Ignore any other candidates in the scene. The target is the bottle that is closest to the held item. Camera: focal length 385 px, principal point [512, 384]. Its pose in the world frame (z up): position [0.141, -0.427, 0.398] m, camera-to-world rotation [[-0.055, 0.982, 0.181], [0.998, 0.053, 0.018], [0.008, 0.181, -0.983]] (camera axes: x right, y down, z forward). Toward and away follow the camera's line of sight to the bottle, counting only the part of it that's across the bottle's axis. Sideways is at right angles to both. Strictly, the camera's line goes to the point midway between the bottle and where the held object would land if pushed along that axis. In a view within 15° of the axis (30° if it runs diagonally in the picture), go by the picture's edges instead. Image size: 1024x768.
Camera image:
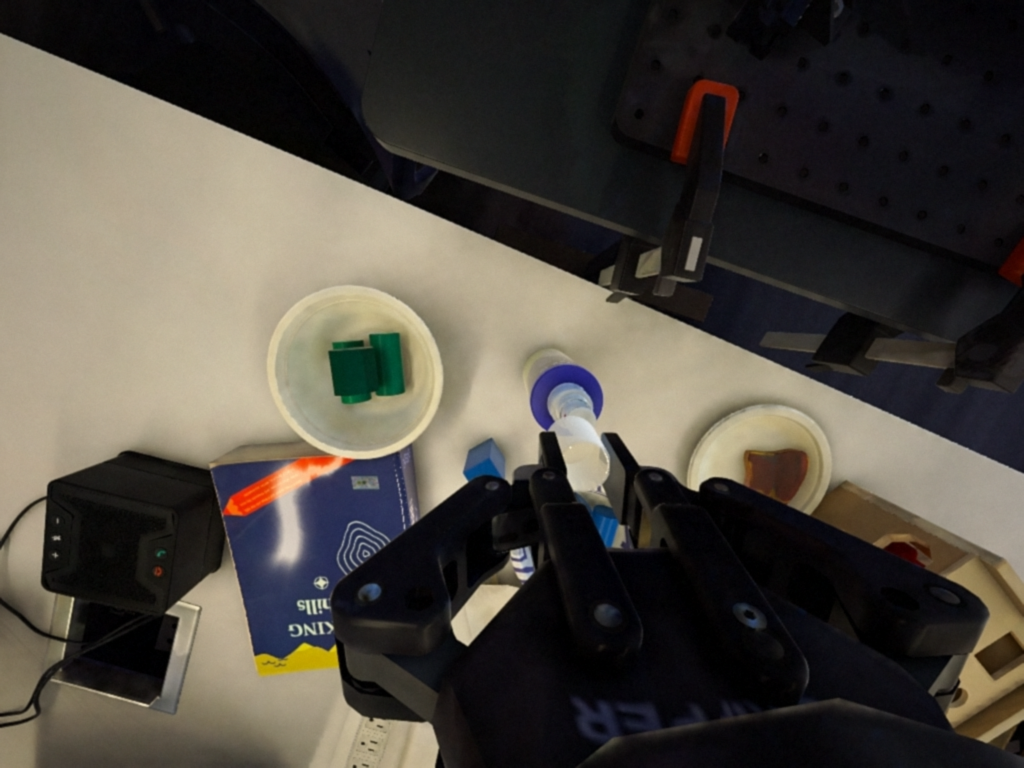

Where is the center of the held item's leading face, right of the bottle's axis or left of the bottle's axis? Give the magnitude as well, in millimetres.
Left, 9.4 mm
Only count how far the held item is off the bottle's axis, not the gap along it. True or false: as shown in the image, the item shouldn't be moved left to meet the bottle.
True
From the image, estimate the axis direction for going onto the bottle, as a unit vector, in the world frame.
[0.00, 0.00, -1.00]
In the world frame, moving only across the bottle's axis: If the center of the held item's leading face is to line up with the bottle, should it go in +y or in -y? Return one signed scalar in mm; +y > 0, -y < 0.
+11.0
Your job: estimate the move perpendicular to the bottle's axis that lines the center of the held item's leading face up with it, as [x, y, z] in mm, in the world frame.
[-0.4, 11.0, 0.0]
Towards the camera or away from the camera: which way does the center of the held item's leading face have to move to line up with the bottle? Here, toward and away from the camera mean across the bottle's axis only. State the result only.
Away
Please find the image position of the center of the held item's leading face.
[571, 441]
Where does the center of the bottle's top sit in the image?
[581, 422]
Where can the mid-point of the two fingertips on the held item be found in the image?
[576, 451]
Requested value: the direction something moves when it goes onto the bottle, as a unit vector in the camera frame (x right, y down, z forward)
[-0.01, -0.18, 0.98]
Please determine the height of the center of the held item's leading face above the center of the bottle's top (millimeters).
33.1 mm
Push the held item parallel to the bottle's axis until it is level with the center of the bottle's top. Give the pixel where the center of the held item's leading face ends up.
[561, 421]
